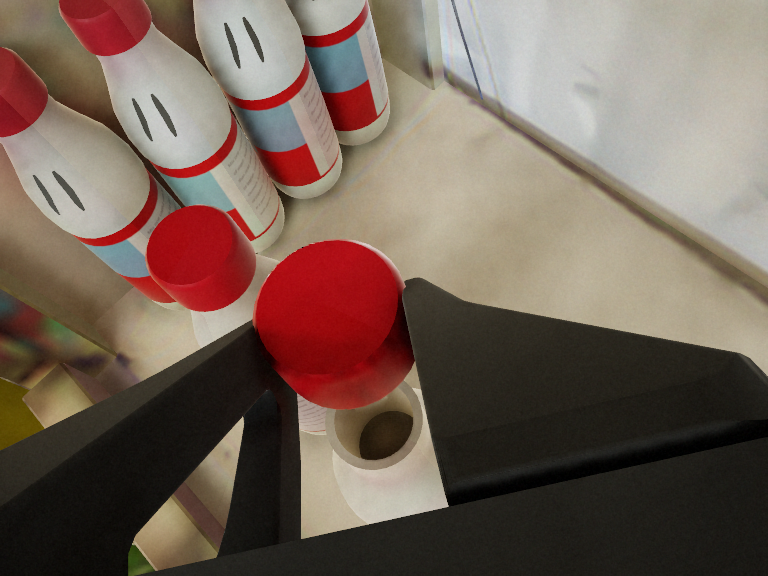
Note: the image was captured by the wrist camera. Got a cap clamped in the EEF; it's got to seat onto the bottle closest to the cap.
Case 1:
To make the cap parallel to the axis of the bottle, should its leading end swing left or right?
left
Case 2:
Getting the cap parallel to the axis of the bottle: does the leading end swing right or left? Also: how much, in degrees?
left, 2°
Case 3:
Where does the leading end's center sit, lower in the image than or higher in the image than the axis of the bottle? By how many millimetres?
higher, 7 mm
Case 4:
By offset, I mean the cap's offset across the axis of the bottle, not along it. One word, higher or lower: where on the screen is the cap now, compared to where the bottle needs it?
higher
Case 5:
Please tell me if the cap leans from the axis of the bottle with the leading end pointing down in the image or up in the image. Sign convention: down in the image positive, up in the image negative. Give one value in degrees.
2
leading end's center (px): (348, 337)
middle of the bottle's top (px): (373, 419)
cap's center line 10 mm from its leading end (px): (333, 315)
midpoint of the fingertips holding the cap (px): (348, 328)
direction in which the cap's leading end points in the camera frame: [0.19, 0.42, 0.89]
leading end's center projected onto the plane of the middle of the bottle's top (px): (378, 388)
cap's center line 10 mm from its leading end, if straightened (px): (335, 317)
